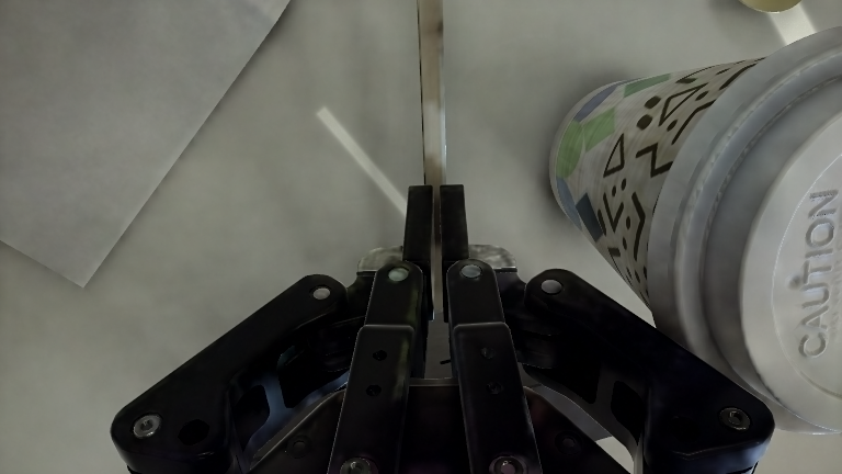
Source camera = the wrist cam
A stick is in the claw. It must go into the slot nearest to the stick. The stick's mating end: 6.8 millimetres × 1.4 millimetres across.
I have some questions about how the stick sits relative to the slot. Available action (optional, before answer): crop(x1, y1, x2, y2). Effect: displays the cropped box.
crop(340, 200, 520, 380)
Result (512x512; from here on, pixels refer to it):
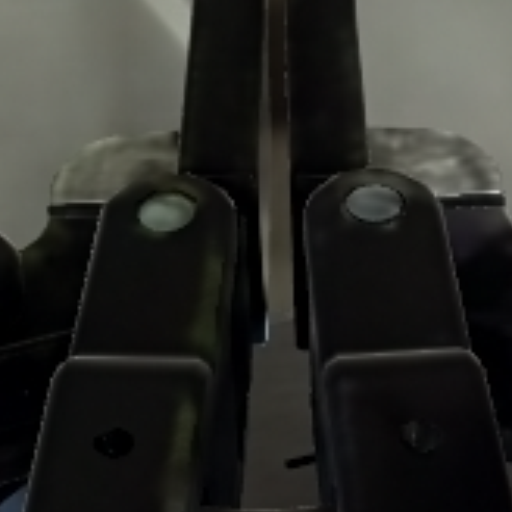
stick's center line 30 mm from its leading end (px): (275, 60)
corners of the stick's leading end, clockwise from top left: (252, 312), (308, 300), (313, 305), (257, 317)
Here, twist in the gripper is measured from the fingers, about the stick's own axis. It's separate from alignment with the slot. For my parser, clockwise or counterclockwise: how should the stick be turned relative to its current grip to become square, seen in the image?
clockwise
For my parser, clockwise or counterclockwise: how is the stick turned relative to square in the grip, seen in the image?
counterclockwise
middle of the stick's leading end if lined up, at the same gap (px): (290, 314)
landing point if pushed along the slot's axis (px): (310, 450)
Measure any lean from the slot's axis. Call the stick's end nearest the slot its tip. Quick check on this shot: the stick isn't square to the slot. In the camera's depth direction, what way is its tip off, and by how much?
Away from the camera, 6°
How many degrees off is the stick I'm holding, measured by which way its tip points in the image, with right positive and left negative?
-8°
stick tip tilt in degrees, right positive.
-8
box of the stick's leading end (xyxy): [252, 300, 313, 317]
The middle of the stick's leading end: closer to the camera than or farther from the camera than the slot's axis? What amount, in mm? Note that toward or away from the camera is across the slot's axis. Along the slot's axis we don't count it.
farther, 2.0 mm
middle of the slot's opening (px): (318, 457)
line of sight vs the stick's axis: 61°
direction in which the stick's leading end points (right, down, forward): [0.04, 0.92, 0.39]
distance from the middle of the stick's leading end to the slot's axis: 2.1 mm
